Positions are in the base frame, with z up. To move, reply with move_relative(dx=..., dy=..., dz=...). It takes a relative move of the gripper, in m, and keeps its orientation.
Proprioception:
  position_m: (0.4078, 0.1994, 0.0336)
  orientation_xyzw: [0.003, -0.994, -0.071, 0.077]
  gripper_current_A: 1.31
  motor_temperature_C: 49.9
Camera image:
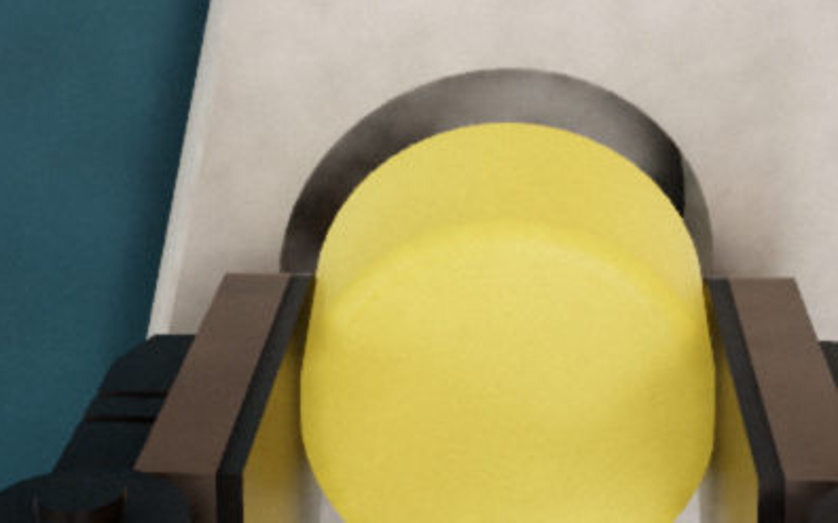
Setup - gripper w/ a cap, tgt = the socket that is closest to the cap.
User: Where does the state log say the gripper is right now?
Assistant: (0.4078, 0.1994, 0.0336)
